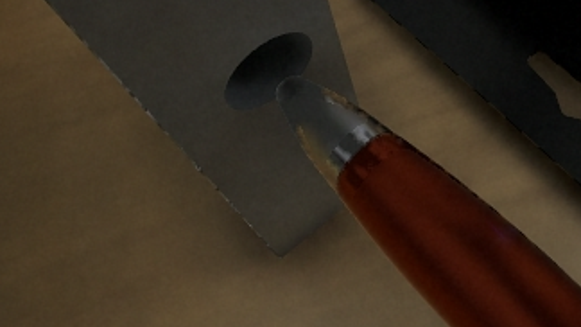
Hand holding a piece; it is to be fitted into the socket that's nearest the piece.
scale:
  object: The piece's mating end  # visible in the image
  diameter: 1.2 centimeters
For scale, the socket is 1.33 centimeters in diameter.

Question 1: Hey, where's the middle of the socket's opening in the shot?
(270, 72)
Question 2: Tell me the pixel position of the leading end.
(286, 86)
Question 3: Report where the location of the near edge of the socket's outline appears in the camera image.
(251, 51)
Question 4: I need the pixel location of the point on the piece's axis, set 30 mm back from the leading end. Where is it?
(456, 250)
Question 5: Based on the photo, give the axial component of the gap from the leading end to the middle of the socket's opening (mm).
2.7 mm
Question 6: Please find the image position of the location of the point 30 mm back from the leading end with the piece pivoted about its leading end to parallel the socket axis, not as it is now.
(443, 265)
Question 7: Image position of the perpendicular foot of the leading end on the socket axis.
(283, 86)
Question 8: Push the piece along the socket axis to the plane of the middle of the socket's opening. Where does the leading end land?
(273, 71)
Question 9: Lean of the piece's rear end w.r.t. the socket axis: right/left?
Right
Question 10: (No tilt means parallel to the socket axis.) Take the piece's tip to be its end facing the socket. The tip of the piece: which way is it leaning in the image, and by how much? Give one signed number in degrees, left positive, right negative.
4°
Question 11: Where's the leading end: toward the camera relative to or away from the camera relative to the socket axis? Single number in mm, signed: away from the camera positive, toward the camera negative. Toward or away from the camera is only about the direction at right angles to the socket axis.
0.4
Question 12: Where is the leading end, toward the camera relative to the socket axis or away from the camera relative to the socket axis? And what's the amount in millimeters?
Away, 0.4 mm
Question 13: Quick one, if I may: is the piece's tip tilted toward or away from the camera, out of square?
Away
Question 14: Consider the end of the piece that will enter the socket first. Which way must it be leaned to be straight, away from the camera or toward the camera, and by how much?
Toward the camera, 2°
